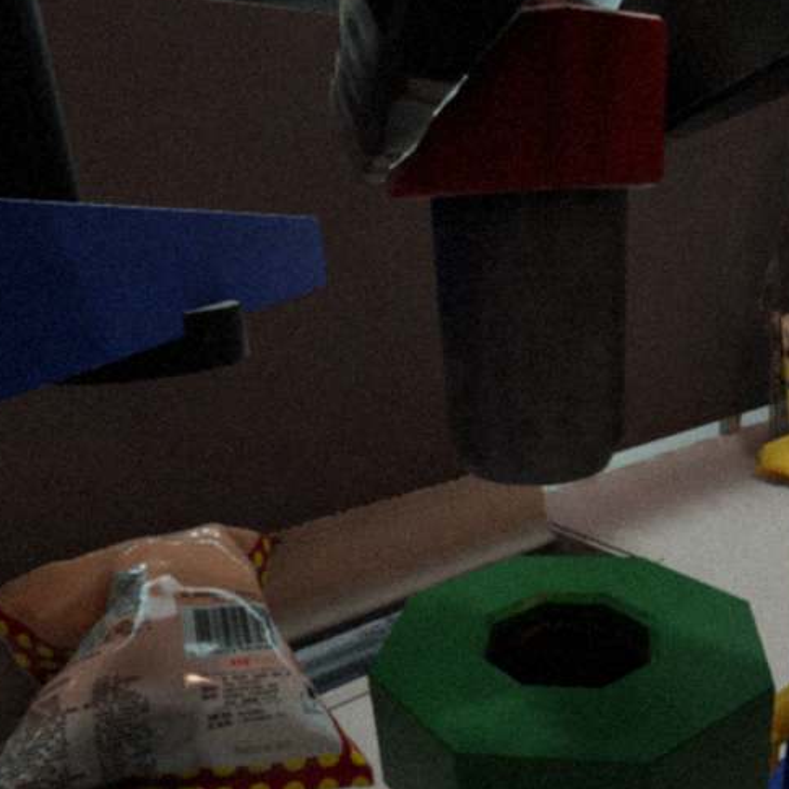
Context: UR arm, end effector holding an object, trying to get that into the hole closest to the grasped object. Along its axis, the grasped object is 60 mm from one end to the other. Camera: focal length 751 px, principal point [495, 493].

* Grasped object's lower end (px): [536, 462]
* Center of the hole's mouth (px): [566, 635]
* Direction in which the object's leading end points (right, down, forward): [0.05, 0.94, 0.35]
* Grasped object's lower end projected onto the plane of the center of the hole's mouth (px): [544, 660]

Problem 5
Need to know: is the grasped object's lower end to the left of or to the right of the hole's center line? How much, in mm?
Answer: 4 mm left

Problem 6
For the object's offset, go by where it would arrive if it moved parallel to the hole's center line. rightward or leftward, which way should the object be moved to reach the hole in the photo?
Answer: rightward

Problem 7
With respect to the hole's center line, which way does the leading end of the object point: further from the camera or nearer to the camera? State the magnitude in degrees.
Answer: 1 deg further

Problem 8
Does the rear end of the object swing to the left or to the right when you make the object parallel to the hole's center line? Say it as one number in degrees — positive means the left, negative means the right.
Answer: +1

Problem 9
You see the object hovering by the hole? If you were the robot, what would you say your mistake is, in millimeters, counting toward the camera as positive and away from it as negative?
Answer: +8 mm

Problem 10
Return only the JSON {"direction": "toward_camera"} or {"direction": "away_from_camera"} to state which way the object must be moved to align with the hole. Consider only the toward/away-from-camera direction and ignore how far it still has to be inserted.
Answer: {"direction": "away_from_camera"}
